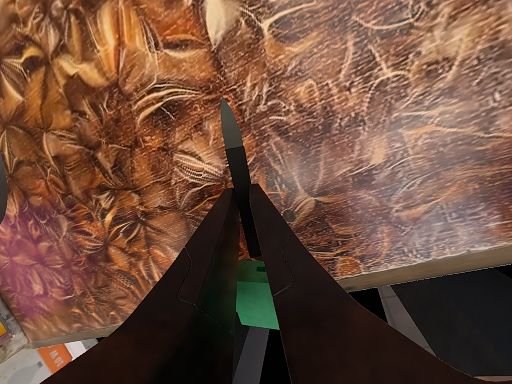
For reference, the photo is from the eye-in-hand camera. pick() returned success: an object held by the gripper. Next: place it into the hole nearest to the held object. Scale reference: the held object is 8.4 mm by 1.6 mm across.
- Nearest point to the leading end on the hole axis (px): (261, 255)

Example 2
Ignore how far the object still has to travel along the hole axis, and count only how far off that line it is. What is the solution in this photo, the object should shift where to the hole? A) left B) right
B

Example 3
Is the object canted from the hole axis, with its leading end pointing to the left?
Yes

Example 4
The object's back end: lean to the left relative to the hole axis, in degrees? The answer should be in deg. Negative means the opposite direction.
-2

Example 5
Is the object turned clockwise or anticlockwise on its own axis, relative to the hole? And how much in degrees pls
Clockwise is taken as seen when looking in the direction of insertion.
Anticlockwise, 21°
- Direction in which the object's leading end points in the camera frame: [0.16, 0.91, 0.38]

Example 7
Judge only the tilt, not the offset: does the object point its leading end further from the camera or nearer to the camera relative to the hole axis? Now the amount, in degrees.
0°

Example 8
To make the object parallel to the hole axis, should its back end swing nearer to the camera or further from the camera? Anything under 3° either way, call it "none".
none
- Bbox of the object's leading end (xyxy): [249, 253, 264, 258]
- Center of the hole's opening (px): (265, 269)
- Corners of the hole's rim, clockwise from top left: (257, 266), (274, 267), (273, 272), (255, 271)
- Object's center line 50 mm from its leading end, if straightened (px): (236, 170)
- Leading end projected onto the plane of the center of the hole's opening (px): (260, 269)
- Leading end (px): (257, 256)
